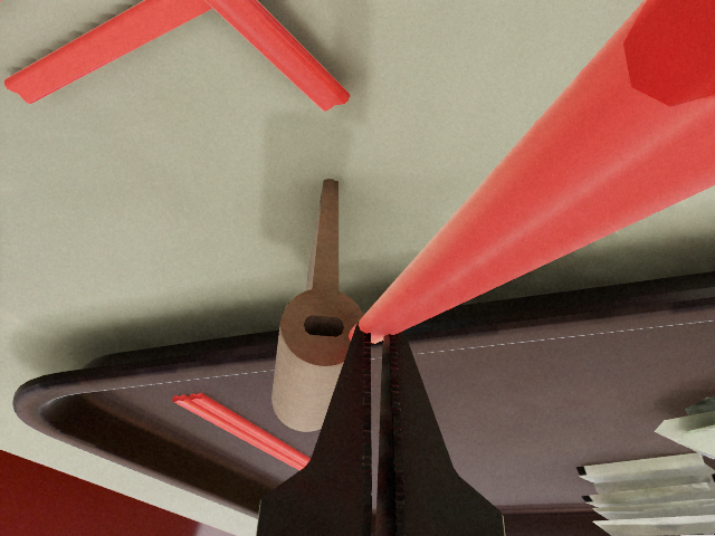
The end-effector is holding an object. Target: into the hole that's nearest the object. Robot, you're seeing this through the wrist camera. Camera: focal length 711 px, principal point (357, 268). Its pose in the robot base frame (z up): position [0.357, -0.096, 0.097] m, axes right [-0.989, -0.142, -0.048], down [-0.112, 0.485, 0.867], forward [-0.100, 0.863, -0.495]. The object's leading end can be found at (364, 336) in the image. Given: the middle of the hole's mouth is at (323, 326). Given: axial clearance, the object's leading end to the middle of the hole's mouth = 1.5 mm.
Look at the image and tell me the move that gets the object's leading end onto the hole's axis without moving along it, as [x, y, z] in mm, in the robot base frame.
[8.2, 0.0, -2.0]
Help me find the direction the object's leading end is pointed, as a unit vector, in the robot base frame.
[-0.05, 0.93, -0.36]
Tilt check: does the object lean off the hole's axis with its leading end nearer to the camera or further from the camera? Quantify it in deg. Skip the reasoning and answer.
Further, 21.3°
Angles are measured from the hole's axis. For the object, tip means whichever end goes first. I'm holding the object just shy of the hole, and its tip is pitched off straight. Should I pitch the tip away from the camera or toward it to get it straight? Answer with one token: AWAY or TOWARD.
TOWARD
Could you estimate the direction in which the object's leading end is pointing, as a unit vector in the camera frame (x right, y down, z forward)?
[-0.06, 0.15, 0.99]
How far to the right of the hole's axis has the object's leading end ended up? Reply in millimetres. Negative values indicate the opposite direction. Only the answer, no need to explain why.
8.4
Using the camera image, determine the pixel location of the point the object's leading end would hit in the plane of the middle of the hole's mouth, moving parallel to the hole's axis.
(363, 339)
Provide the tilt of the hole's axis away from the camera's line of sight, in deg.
25.2°
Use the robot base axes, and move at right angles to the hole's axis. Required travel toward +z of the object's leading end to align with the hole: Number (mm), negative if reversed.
-2.0
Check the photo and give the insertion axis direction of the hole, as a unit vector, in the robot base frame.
[0.00, 1.00, 0.00]
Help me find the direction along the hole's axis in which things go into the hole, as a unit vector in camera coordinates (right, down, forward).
[-0.14, 0.48, 0.86]
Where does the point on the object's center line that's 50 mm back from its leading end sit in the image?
(392, 316)
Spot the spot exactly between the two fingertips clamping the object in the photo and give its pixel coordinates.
(377, 313)
